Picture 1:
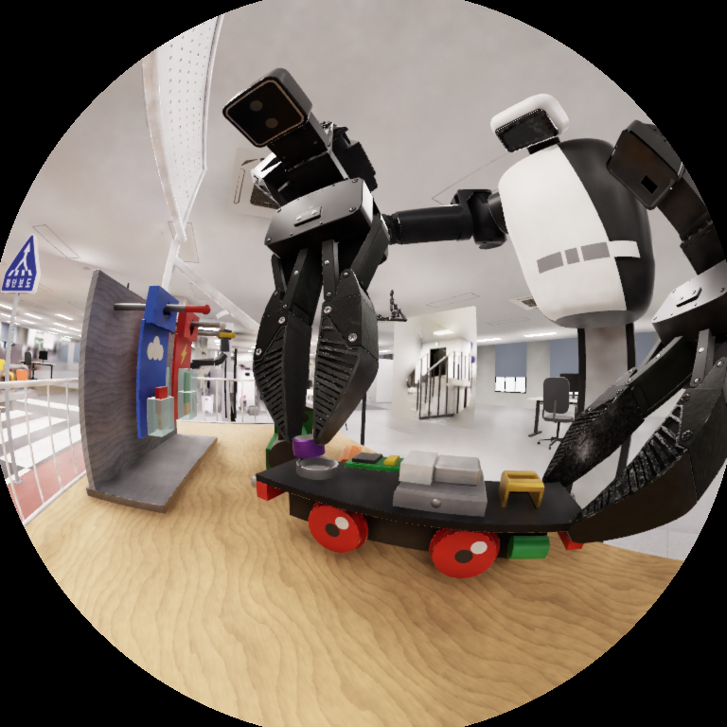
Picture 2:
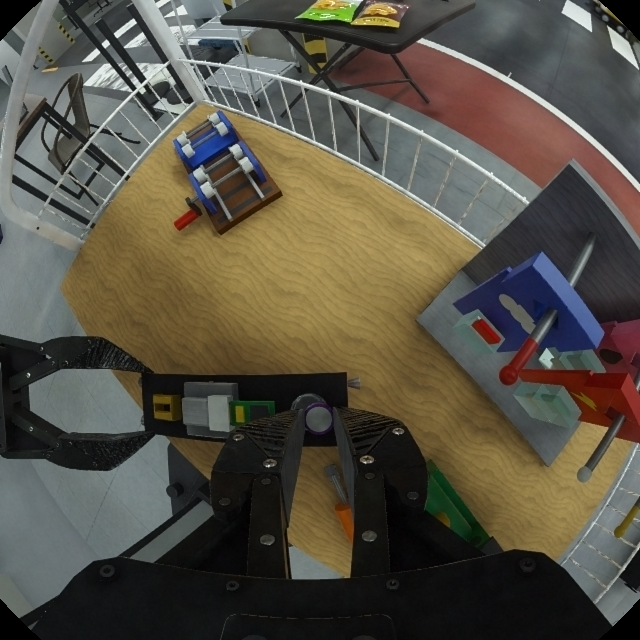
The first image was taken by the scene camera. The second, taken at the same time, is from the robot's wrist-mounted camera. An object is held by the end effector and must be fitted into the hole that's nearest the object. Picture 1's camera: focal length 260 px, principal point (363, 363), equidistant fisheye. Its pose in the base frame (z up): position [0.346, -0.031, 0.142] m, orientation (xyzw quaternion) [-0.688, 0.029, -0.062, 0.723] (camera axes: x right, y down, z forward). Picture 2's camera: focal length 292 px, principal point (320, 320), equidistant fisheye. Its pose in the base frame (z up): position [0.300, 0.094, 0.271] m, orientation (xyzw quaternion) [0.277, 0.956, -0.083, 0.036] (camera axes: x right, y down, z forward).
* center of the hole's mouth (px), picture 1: (317, 462)
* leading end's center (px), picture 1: (309, 454)
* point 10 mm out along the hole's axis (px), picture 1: (317, 445)
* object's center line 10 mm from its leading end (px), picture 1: (307, 437)
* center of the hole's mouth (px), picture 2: (308, 412)
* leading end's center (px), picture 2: (319, 416)
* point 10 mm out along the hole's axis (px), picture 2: (306, 415)
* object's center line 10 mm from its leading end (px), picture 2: (318, 419)
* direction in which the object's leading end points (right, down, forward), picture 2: [0.01, 0.19, 0.98]
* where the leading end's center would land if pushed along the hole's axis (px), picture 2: (319, 415)
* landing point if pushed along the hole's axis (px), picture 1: (309, 459)

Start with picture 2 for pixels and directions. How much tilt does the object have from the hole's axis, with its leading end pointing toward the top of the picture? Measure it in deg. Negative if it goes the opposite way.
-3

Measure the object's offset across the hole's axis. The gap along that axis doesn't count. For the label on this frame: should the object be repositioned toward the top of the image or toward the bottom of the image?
Top

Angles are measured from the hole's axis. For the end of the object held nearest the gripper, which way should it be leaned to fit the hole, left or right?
left

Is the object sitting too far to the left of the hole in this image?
No

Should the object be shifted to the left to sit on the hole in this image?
Yes

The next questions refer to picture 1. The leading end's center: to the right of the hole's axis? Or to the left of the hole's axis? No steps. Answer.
left

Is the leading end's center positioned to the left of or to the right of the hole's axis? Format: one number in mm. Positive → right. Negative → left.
-4
